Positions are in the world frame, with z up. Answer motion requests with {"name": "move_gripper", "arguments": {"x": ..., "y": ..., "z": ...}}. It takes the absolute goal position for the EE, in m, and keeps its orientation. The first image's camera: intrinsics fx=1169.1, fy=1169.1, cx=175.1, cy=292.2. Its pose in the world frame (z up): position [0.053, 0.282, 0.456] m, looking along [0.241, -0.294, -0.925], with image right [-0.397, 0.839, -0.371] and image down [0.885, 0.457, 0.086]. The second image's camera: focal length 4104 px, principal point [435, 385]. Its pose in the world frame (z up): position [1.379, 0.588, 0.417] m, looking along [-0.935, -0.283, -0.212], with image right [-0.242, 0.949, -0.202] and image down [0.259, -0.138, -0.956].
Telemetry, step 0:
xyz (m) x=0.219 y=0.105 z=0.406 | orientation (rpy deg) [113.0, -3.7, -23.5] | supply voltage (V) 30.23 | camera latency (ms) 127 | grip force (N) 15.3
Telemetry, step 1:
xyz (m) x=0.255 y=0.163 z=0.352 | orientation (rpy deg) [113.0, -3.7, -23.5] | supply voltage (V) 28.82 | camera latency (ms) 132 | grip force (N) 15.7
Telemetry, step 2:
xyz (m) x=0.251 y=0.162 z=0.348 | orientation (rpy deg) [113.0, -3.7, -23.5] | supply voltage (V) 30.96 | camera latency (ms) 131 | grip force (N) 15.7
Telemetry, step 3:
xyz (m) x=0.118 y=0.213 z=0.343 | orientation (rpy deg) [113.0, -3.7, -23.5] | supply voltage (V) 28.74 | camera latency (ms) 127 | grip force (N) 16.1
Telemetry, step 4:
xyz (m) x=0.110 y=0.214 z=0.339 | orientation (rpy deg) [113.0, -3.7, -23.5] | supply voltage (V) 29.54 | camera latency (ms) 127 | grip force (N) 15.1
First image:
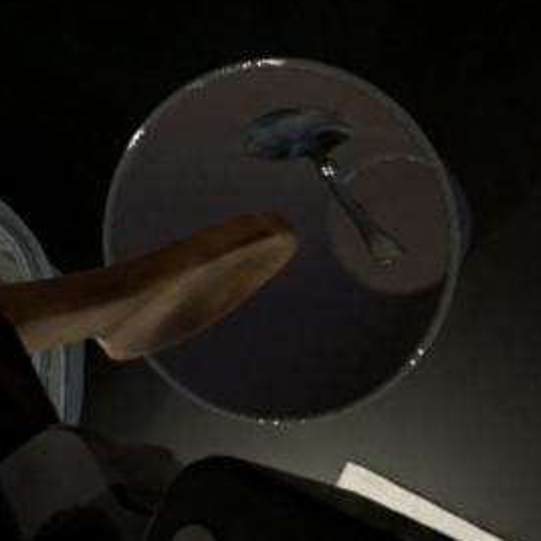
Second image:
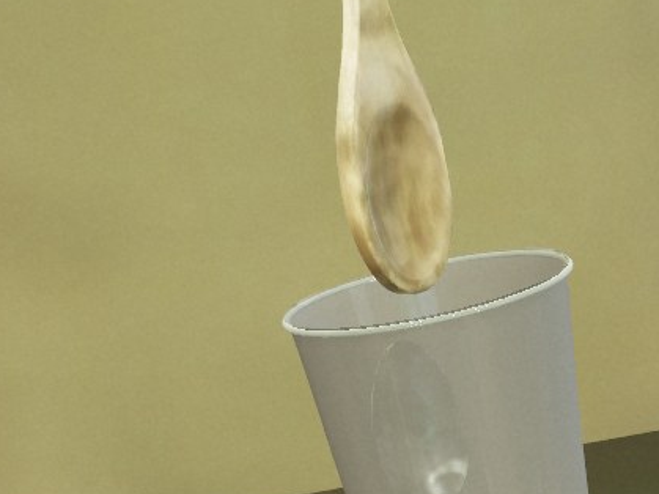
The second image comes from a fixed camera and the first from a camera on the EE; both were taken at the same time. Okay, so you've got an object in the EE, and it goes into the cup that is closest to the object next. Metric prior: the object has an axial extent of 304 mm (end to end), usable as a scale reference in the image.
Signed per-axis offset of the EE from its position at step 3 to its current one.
x=-0.008 y=0.001 z=-0.004
